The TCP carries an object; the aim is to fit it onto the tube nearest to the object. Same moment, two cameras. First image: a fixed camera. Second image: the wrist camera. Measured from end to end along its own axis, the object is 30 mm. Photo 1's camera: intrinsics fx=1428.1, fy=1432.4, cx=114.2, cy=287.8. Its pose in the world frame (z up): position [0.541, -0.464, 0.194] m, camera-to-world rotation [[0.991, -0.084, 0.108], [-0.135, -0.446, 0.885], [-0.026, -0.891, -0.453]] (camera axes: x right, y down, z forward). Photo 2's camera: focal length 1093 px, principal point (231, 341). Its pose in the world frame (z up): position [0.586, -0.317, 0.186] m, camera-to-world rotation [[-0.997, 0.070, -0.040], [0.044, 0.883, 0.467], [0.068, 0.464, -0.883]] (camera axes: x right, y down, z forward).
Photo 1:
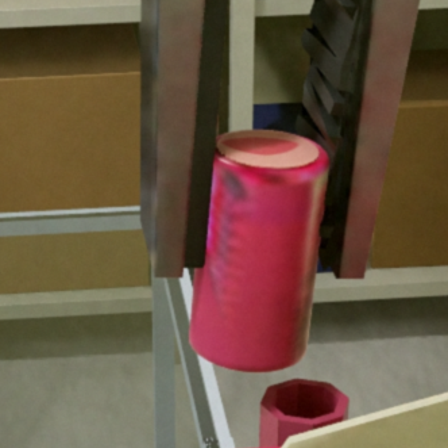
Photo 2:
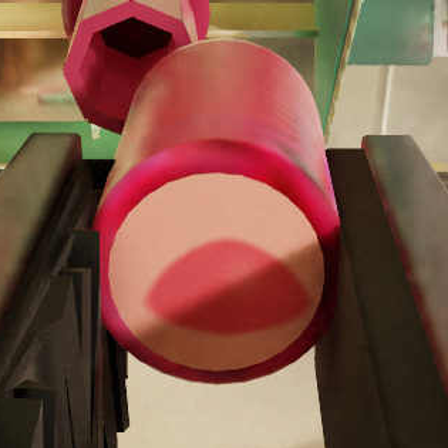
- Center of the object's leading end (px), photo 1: (247, 345)
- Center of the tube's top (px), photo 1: (304, 400)
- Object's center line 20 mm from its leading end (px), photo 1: (260, 217)
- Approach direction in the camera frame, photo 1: [0.03, 0.89, 0.45]
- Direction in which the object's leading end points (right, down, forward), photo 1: [-0.05, 0.89, 0.44]
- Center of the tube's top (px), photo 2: (134, 72)
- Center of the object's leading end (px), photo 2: (223, 134)
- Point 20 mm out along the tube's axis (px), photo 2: (131, 136)
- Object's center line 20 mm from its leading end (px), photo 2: (219, 217)
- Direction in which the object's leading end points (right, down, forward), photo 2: [0.01, -0.47, 0.88]
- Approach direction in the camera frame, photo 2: [-0.07, -0.46, 0.88]
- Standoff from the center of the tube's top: 8 mm
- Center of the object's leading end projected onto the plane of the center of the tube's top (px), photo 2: (218, 110)
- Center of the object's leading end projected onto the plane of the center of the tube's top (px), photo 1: (246, 391)

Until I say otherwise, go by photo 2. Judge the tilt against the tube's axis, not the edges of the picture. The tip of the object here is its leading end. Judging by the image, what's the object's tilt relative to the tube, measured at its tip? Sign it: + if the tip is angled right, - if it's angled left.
4°

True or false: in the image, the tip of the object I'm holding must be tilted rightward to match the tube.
False

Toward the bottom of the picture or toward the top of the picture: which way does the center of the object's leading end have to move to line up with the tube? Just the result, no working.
Up

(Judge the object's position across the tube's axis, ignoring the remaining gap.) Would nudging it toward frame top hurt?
No
